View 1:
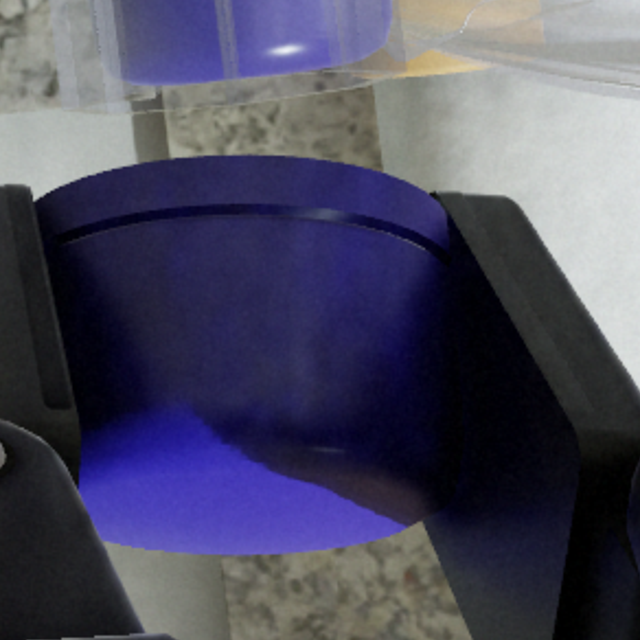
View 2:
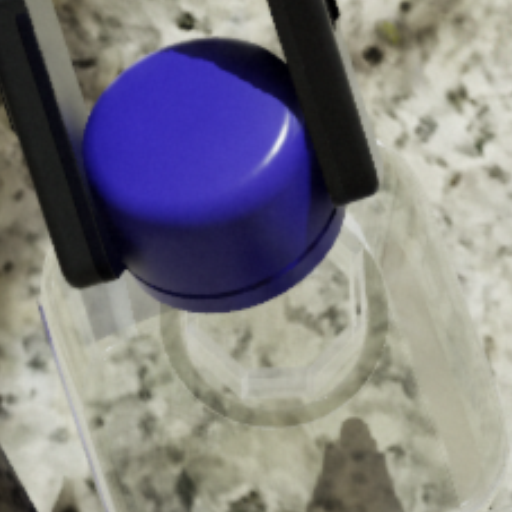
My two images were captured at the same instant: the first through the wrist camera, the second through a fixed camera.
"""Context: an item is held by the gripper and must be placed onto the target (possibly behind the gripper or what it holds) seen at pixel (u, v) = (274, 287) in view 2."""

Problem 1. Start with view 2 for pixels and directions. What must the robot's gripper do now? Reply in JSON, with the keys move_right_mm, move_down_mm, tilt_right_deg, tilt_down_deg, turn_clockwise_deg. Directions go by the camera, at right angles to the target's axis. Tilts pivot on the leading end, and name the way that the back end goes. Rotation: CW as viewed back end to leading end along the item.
{"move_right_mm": 5.4, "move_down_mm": 7.7, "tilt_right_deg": 15, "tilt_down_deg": 23, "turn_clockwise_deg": 0}
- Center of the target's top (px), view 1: [233, 91]
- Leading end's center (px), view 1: [228, 234]
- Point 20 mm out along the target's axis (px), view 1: [265, 355]
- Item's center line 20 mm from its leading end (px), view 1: [240, 515]
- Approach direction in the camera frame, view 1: [-0.12, -0.99, -0.01]
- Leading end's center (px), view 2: [232, 214]
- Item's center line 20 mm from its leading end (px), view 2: [188, 120]
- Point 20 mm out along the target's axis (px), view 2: [274, 256]
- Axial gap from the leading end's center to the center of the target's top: 9.4 mm
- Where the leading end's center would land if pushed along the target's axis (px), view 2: [233, 230]
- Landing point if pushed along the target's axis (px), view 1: [212, 104]

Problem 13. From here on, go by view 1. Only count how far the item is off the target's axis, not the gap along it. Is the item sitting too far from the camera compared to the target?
No

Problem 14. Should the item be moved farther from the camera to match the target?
Yes
